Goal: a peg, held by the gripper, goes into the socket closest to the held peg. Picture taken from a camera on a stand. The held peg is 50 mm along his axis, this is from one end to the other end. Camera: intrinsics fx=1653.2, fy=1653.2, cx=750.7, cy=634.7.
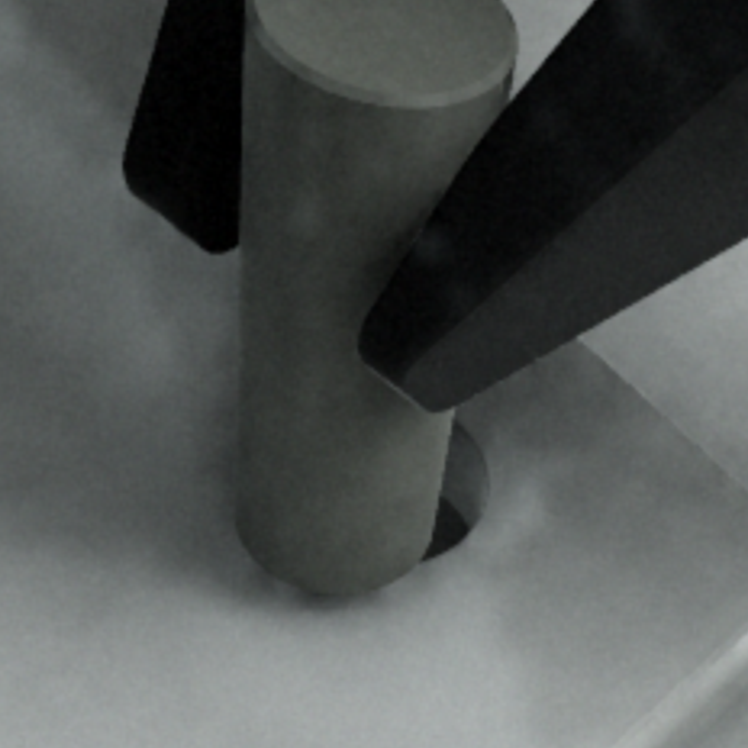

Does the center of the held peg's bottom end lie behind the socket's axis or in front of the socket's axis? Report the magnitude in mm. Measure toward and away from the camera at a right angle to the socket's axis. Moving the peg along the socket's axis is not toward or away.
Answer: 6 mm in front
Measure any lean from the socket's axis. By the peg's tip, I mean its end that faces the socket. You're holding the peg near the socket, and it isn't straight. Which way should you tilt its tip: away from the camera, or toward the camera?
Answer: away
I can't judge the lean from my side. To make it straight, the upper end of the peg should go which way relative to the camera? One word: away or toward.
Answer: toward
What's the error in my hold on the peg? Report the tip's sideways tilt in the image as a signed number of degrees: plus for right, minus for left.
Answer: -3°
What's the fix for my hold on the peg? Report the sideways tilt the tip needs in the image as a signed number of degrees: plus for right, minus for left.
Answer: 3°
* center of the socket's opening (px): (389, 478)
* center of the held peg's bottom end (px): (334, 519)
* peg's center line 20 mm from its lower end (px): (351, 353)
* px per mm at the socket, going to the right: 11.7
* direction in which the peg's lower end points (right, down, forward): [-0.26, 0.56, 0.79]
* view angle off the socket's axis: 31 degrees
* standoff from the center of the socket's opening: 3 mm
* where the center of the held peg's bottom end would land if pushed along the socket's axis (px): (334, 536)
